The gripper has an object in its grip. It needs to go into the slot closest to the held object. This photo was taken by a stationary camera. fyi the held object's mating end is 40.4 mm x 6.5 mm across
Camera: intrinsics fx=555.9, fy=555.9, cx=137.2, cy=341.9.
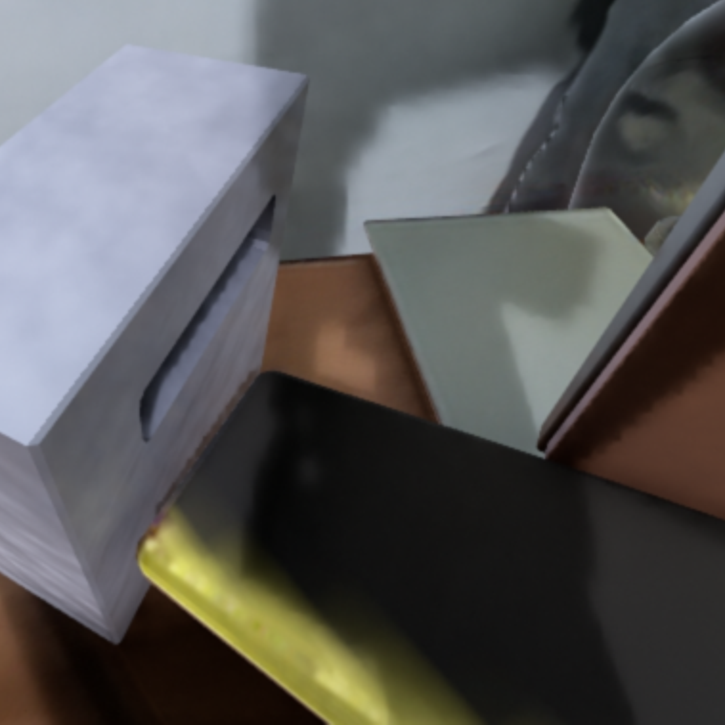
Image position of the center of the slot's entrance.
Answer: (216, 306)

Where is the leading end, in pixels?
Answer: (201, 457)

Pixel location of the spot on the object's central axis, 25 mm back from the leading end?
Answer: (367, 543)

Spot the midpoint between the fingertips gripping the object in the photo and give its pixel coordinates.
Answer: (604, 674)

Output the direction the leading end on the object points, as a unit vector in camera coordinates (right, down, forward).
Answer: [-0.80, -0.34, 0.50]

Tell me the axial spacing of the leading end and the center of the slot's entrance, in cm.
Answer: 0.52

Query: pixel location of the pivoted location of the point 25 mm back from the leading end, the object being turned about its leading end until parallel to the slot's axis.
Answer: (369, 534)

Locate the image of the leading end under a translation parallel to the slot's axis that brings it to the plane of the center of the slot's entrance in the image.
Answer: (171, 444)

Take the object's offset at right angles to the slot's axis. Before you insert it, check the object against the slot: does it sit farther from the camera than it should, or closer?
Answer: Farther

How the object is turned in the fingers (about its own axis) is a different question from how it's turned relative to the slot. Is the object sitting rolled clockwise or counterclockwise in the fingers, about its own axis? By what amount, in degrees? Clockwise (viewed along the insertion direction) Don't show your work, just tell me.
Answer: 0 degrees

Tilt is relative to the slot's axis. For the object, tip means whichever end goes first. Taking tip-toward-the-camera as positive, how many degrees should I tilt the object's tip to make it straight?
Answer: 9 degrees

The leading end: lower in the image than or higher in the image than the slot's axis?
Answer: Lower

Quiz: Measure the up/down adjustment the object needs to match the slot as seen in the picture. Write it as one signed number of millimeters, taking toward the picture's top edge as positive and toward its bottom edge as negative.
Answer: +21.8 mm

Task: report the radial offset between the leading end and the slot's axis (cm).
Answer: 2.24
